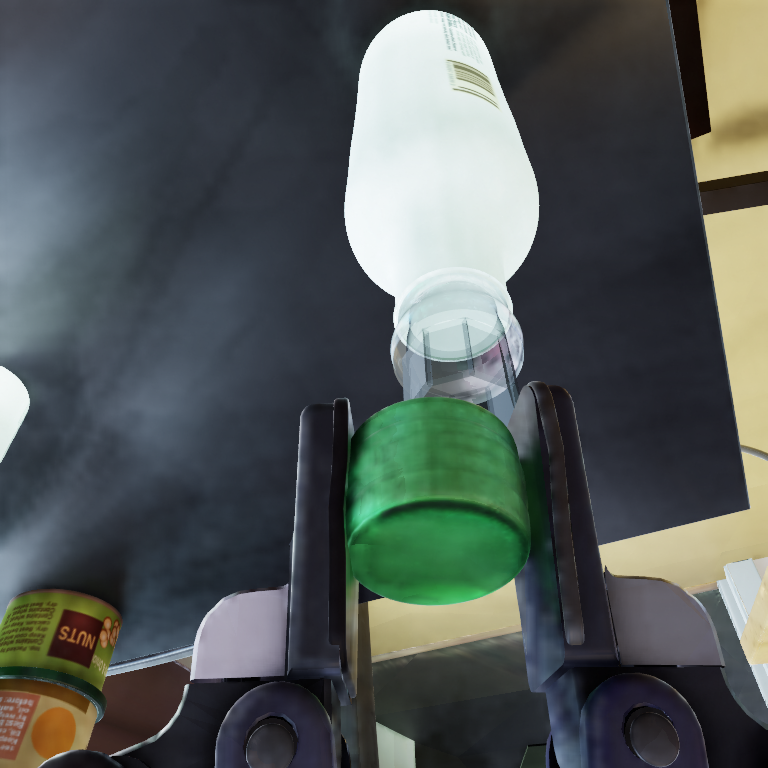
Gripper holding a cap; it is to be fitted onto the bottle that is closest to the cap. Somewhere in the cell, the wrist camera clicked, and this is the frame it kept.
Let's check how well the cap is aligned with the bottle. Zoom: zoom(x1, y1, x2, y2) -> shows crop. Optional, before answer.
zoom(250, 200, 720, 670)
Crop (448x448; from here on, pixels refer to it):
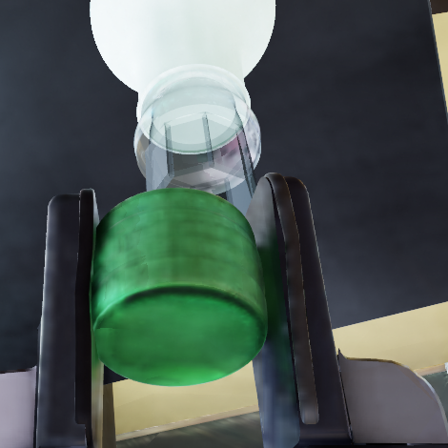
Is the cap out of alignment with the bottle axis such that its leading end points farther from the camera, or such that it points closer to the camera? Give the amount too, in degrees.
Farther, 3°
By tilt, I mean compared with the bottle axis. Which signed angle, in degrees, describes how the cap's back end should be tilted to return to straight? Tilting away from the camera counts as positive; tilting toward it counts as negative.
+3°
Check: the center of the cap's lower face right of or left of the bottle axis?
Left
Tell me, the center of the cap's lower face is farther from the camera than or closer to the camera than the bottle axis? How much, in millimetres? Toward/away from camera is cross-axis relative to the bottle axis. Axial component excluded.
Closer, 9 mm
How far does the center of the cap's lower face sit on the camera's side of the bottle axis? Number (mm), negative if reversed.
9
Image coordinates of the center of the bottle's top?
x=204, y=204
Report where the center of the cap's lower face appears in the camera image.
x=171, y=244
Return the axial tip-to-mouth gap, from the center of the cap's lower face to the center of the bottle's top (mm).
17 mm
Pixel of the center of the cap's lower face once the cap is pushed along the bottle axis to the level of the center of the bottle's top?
x=166, y=170
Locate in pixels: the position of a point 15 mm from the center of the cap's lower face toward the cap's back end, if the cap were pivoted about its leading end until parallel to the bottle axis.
x=177, y=327
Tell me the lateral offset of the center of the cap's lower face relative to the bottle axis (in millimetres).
11 mm
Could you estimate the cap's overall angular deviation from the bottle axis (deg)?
3°
